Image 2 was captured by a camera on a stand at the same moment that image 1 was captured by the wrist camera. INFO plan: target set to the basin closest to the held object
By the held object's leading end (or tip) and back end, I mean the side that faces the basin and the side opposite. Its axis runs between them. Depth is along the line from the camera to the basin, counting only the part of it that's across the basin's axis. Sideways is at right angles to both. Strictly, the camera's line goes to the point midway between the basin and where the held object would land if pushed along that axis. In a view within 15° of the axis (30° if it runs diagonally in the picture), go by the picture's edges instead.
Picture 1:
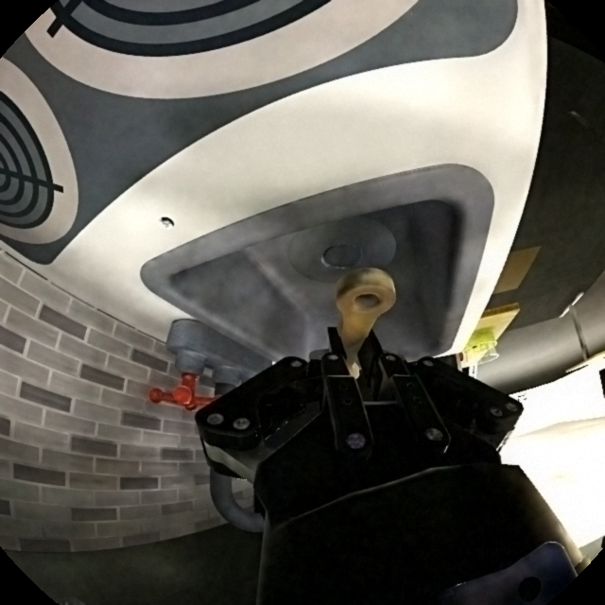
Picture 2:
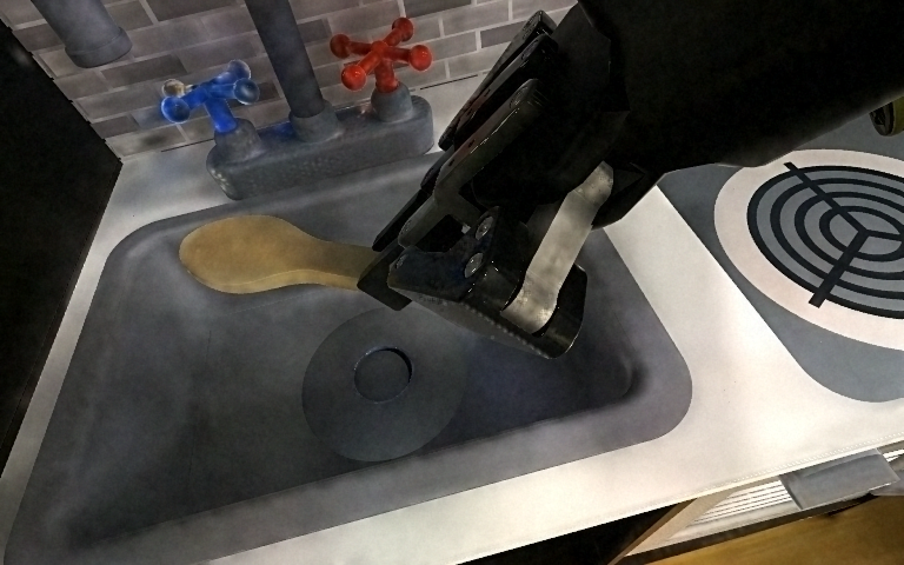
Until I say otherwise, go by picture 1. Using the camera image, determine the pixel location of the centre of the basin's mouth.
[346, 330]
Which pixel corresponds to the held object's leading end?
[347, 344]
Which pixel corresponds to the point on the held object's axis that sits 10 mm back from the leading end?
[348, 357]
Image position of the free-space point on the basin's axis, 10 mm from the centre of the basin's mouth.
[347, 343]
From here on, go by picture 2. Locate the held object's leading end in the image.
[353, 279]
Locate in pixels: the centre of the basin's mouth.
[341, 300]
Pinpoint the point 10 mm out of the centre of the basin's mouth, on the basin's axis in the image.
[334, 287]
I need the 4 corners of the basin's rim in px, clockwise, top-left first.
[135, 241], [524, 145], [661, 392], [37, 560]
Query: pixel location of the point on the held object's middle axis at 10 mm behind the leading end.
[349, 265]
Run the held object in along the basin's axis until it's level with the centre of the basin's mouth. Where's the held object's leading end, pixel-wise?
[363, 299]
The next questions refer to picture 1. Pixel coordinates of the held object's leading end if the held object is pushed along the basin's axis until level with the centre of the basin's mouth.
[346, 325]
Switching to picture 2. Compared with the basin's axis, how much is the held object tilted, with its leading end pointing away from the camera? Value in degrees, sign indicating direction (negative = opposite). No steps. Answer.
3.7
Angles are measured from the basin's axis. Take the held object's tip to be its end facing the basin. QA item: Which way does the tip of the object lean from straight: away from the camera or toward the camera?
The tip leans 3.7° away from the camera.
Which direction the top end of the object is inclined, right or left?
It is inclined to the right.
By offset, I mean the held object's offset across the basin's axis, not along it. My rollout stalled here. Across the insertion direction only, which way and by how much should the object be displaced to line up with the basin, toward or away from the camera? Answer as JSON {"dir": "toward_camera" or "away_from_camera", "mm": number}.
{"dir": "away_from_camera", "mm": 5.2}
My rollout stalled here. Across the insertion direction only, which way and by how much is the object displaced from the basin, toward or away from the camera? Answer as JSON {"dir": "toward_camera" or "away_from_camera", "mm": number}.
{"dir": "toward_camera", "mm": 5.2}
